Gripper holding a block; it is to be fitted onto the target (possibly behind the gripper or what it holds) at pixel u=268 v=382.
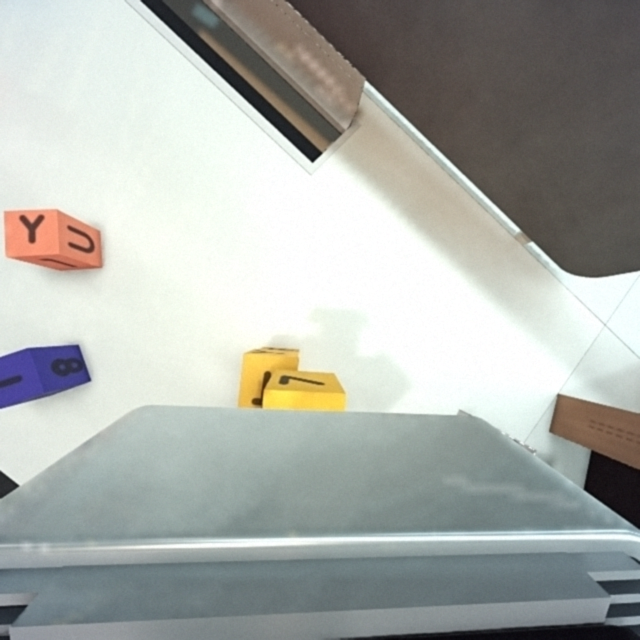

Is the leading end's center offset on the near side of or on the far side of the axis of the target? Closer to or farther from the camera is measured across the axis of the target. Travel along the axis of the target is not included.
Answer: far side

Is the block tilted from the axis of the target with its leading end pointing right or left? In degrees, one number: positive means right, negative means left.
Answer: 0.6

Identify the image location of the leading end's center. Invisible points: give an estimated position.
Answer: (302,400)

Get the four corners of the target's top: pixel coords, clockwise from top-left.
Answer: (243,352), (298,357), (293,412), (237,409)

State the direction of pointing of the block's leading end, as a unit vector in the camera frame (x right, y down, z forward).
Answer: [-0.08, 0.00, 1.00]

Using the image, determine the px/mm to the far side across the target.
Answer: 1.1

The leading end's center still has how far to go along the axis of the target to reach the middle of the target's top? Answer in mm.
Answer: Unclear at this size: about 5 to 26 mm. A closer look would help.

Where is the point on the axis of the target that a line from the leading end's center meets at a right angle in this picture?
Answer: (265,388)

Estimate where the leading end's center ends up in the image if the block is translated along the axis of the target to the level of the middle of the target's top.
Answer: (302,394)
